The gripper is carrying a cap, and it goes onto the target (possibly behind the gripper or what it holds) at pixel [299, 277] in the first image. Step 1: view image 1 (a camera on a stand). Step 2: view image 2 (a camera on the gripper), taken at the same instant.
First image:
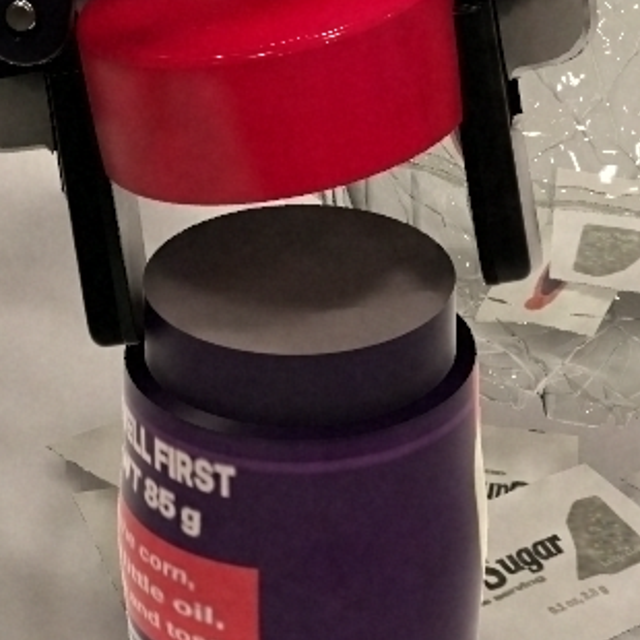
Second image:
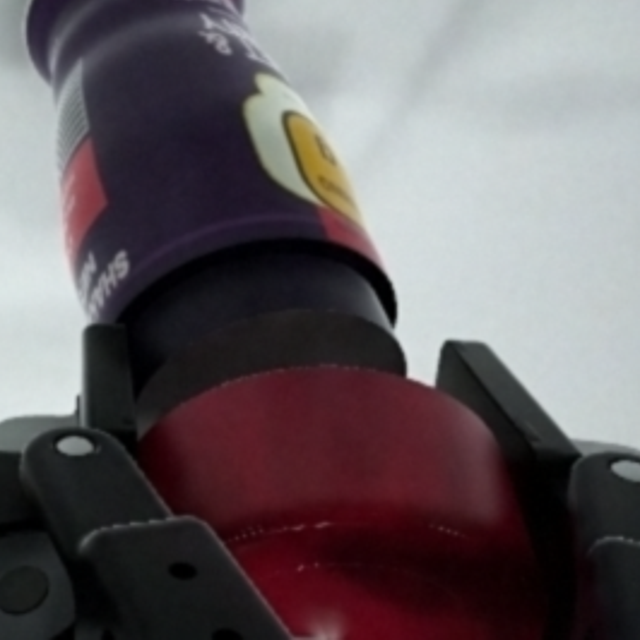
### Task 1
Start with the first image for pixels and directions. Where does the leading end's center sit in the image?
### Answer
(288, 127)
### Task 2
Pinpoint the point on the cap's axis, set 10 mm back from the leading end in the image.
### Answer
(274, 58)
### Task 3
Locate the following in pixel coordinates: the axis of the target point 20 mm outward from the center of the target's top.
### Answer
(297, 144)
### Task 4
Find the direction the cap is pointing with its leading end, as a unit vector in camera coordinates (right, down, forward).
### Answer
[0.16, 0.90, 0.40]
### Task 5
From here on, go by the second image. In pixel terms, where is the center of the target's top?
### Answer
(269, 404)
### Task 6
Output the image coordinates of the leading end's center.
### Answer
(306, 497)
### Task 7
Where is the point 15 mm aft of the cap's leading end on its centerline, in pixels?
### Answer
(323, 598)
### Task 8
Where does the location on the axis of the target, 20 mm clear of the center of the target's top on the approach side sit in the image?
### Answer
(310, 521)
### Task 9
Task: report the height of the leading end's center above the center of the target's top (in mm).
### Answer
19.7
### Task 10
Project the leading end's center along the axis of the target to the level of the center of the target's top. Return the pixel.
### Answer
(265, 381)
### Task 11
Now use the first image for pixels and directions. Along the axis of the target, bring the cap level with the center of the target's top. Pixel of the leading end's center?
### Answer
(290, 256)
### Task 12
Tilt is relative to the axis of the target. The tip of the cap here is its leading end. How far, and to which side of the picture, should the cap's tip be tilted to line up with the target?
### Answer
10.1° to the left
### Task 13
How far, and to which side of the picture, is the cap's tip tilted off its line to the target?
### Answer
10.1° to the right
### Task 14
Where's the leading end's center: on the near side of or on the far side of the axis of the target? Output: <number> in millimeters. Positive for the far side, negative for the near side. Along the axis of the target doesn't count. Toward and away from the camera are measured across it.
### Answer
5.8
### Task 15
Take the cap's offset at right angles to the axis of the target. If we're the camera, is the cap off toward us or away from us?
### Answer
away from us
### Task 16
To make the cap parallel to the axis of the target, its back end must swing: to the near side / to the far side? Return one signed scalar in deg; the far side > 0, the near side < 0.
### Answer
-5.4
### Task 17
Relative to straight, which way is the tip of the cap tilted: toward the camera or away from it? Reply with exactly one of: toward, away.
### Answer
toward
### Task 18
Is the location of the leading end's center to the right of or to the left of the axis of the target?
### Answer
Left
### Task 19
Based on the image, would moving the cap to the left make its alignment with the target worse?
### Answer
Yes
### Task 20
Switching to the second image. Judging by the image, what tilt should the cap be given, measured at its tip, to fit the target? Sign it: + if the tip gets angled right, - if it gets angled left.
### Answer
-8.1°
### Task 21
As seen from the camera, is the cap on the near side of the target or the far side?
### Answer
near
